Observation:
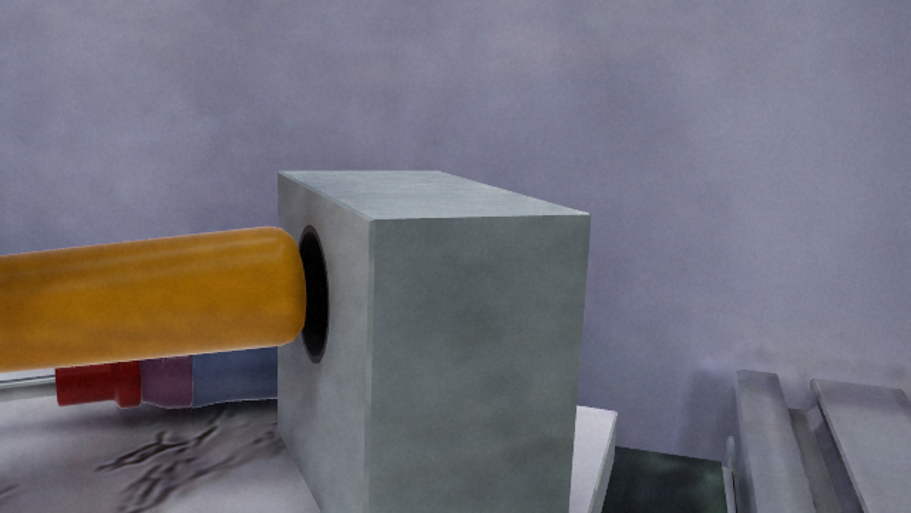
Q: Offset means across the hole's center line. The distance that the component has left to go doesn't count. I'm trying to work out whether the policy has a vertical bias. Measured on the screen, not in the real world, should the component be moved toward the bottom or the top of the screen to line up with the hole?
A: Bottom

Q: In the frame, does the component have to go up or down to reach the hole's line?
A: It has to go down in the frame.

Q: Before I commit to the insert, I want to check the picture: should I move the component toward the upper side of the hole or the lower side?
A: Move it toward the lower side in the picture.

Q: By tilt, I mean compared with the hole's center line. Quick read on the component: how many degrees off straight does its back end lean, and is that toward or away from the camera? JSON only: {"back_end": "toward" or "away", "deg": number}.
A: {"back_end": "away", "deg": 2}

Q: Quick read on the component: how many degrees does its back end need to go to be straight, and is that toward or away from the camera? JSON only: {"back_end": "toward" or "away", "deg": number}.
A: {"back_end": "toward", "deg": 2}

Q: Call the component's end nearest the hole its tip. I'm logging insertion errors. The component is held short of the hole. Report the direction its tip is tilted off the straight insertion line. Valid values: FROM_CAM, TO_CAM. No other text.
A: TO_CAM

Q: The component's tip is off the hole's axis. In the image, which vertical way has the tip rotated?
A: Up

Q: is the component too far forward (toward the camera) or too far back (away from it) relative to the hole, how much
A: too far forward, 3.0 mm

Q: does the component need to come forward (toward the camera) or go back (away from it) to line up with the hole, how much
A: back, 3.0 mm
